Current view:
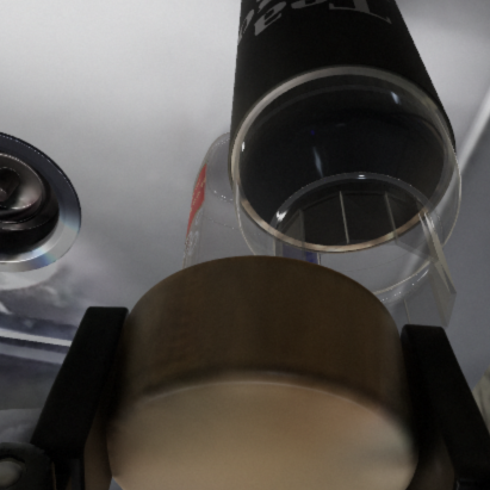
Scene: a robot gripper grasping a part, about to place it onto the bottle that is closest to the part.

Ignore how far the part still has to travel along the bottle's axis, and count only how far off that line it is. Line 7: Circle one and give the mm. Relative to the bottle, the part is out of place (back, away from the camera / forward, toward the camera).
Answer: Forward, toward the camera, 25.8 mm

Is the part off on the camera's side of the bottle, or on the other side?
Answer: the camera's side

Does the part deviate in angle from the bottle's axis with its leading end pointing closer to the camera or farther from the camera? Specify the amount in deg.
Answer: closer, 4°

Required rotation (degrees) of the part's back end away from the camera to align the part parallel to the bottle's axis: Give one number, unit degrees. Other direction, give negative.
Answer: -4

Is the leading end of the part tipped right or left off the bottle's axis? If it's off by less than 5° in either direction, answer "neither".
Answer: neither

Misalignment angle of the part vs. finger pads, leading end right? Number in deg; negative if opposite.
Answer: 0
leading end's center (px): (260, 351)
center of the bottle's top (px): (363, 308)
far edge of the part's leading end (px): (273, 428)
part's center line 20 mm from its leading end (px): (257, 453)
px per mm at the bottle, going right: 4.2
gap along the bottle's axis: 34.8 mm
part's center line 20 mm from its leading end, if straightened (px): (259, 448)
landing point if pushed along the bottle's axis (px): (261, 232)
